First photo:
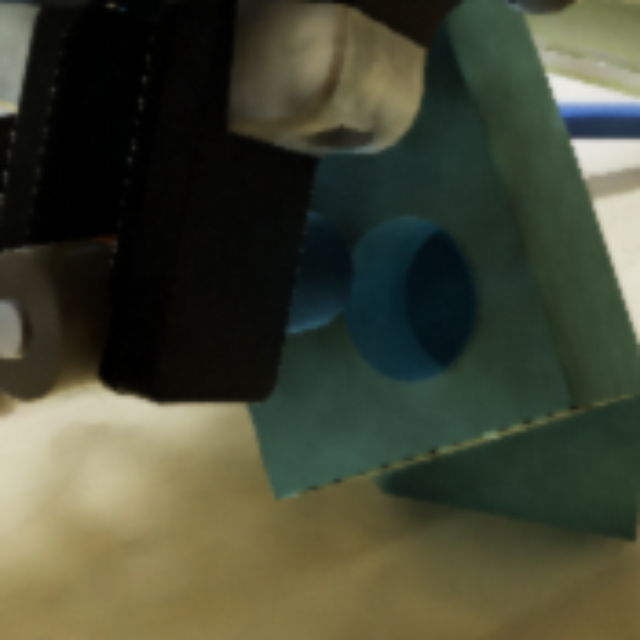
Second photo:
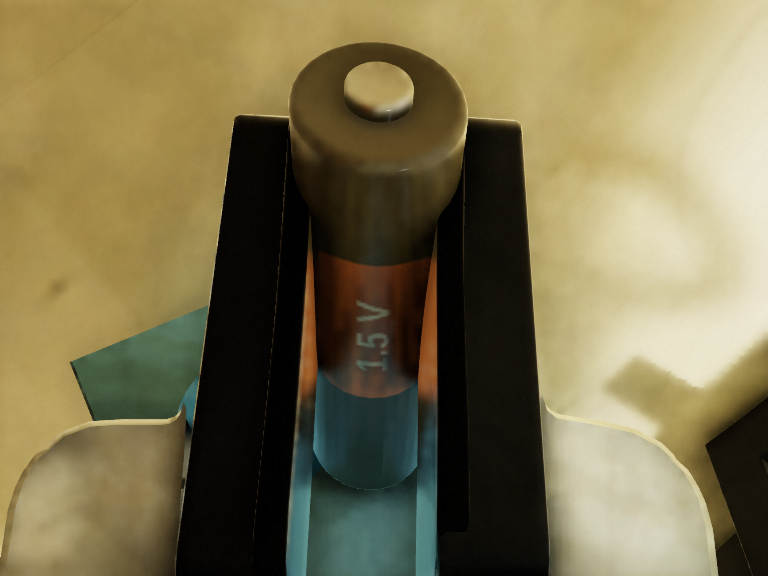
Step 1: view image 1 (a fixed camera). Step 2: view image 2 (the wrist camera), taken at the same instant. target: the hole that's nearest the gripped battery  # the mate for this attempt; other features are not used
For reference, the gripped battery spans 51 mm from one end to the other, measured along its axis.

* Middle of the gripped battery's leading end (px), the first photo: [313, 268]
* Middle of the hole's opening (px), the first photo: [406, 299]
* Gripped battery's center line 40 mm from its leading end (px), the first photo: [78, 297]
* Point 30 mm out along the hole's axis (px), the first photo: [253, 305]
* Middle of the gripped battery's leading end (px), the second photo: [367, 437]
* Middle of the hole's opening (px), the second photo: [254, 424]
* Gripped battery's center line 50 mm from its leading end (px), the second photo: [395, 106]
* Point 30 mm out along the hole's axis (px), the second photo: [229, 281]
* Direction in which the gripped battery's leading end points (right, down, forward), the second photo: [-0.05, 0.61, 0.79]
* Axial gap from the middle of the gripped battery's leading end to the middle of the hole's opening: 0.5 mm
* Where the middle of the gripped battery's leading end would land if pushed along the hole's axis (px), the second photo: [367, 439]
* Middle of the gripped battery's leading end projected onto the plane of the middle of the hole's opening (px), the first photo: [316, 268]

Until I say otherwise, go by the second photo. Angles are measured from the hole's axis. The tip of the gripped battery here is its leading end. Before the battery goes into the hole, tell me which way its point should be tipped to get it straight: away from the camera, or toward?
Away

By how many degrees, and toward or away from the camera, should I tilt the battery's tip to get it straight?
4 degrees, away from the camera.

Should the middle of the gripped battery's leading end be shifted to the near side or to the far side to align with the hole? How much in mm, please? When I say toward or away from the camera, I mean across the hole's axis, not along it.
Far side, 2.9 mm

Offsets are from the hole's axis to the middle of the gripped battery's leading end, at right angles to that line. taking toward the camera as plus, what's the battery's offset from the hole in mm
+2.9 mm

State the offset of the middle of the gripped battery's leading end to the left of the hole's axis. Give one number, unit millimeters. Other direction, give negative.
-13.1

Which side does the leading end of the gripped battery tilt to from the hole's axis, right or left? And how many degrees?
Left, 1°

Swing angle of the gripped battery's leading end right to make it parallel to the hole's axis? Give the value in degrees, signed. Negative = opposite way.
+1

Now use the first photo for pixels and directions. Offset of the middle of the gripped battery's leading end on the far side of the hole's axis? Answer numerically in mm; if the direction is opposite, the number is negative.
+12.8

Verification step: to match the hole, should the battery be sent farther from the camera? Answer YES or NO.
NO
